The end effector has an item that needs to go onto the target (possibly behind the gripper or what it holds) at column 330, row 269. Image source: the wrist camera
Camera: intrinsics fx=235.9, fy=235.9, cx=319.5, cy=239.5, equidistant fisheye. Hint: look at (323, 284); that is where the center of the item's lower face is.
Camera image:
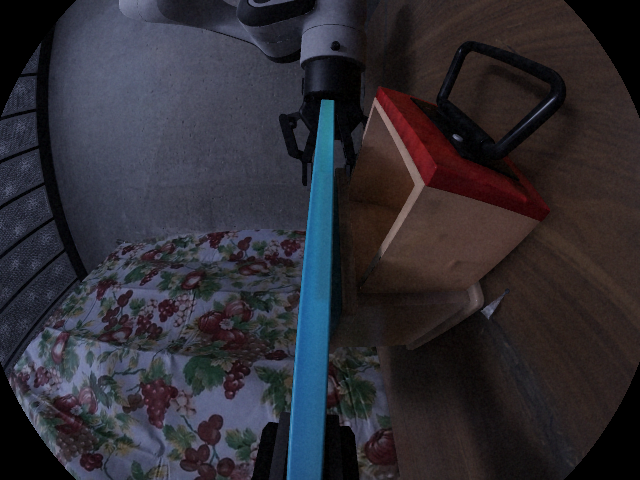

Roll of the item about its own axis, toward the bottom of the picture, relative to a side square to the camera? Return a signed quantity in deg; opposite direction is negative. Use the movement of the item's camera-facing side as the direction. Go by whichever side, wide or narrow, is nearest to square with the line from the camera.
-23.2
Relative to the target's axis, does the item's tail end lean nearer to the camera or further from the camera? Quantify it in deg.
1.3° further
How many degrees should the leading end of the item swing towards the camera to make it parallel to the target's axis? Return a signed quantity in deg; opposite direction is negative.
-1.3
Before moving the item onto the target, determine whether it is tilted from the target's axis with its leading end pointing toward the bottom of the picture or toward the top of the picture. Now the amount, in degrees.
1.3° down
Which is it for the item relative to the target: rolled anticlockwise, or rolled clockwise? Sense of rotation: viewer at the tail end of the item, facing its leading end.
clockwise
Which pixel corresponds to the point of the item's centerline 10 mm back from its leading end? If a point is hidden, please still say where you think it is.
(312, 283)
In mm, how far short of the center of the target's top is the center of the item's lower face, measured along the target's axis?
7.7 mm
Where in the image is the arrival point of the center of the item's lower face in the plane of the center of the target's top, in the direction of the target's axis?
(331, 284)
